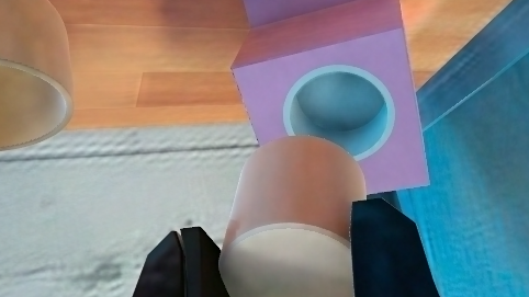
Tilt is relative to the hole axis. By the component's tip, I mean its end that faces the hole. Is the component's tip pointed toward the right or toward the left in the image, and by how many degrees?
Toward the left, 3°
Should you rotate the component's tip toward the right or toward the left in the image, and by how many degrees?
Toward the right, 3°
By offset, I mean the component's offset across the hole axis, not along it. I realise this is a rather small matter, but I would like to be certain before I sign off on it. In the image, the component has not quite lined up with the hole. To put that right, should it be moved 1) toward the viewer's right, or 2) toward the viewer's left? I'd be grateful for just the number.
1
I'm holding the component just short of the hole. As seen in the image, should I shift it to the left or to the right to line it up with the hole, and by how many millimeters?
To the right, 7 mm
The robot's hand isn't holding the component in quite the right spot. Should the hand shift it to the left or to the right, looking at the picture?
It should shift it to the right.
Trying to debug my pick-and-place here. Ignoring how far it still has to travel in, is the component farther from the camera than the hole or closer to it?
Closer
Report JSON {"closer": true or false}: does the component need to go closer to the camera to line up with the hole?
{"closer": false}
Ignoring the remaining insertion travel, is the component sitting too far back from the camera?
No.
